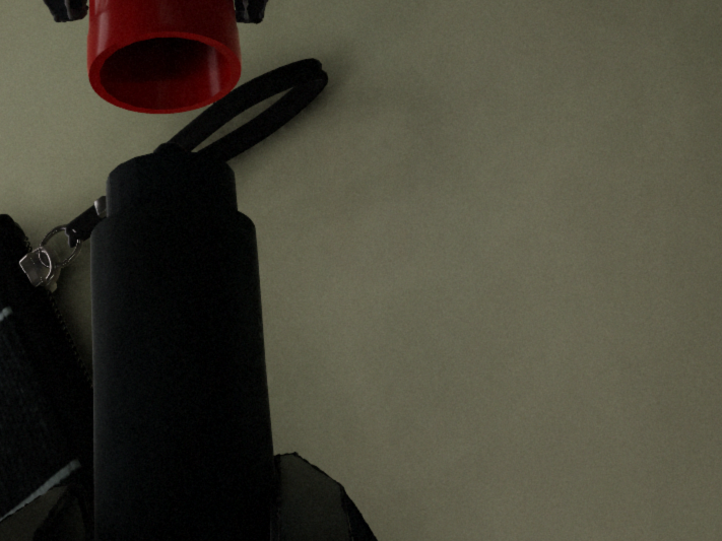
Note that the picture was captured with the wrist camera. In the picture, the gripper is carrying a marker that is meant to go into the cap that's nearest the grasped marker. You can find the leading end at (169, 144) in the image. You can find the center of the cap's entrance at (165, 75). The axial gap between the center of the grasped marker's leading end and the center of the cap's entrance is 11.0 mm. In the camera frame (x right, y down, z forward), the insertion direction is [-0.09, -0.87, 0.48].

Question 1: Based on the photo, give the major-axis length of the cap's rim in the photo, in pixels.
131
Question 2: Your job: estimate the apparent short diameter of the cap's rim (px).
71
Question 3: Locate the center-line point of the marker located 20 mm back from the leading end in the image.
(176, 300)
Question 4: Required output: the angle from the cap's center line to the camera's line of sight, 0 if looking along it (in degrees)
57
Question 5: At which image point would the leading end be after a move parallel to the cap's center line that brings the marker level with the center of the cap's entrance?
(164, 68)
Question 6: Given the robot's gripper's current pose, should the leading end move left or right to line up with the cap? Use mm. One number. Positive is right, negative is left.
0.1
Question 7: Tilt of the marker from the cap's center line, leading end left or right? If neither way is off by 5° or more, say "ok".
ok
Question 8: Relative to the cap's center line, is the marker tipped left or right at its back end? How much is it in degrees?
1° left
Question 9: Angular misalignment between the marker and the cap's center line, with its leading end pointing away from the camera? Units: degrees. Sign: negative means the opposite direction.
0
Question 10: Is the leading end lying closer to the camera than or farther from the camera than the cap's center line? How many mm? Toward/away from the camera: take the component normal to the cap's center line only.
1.6 mm closer
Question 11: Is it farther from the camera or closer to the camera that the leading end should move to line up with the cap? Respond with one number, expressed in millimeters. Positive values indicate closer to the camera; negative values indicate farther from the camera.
-1.6
